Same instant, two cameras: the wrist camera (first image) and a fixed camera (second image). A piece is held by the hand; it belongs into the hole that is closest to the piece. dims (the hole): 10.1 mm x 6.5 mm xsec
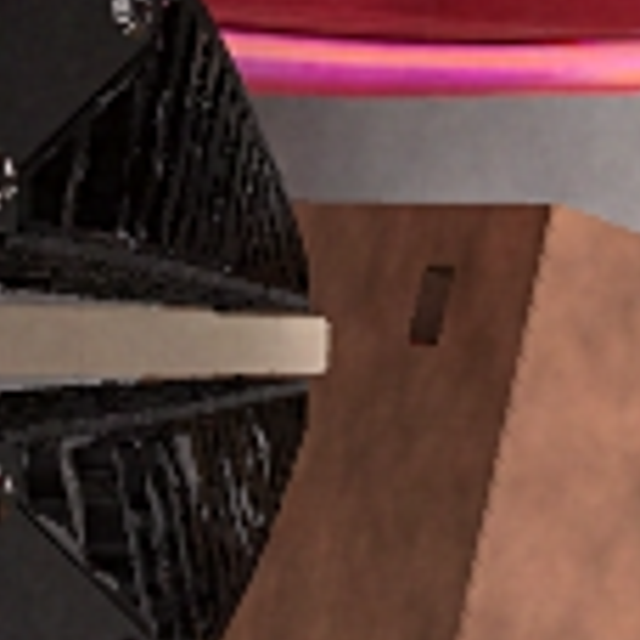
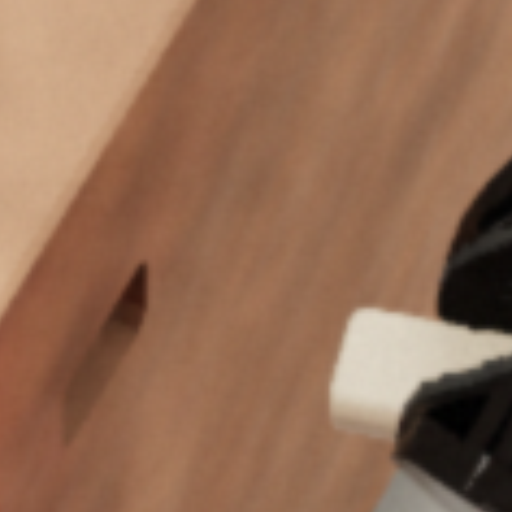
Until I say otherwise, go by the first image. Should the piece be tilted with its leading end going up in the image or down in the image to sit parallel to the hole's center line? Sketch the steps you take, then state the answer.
Leading end at (321, 344)
30 mm back along its center line: (65, 340)
If it were straight, that would be at (69, 279)
The difference has a component of 60.3 px down in the image
At about 9.68 px/mm, that's 60.3 / 9.68 = 6.2 mm
Its tail end leans asin(6.2 / 30) = 12° that way, so its leading end points up in the image
So: down
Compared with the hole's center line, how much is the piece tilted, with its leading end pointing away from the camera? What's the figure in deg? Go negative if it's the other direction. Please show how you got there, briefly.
If it were straight, the piece would be seen about 60° from end-on
It's seen about 58° from end-on
Its tail end leans 60 - 58 = 2° closer to the camera, so its leading end points farther from the camera
So: 2
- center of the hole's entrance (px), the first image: (431, 305)
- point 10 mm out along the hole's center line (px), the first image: (359, 284)
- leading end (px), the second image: (339, 367)
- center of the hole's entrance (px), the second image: (104, 355)
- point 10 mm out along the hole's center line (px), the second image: (270, 425)
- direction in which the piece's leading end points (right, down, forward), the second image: [-0.97, -0.19, 0.15]
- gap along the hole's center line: 10.6 mm
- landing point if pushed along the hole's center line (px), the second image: (166, 295)
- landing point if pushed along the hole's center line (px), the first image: (398, 364)
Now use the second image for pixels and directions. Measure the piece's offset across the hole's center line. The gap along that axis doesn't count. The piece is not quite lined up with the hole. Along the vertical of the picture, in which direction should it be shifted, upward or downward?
Downward
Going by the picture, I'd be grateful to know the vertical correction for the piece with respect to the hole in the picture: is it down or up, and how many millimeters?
Down, 4.3 mm
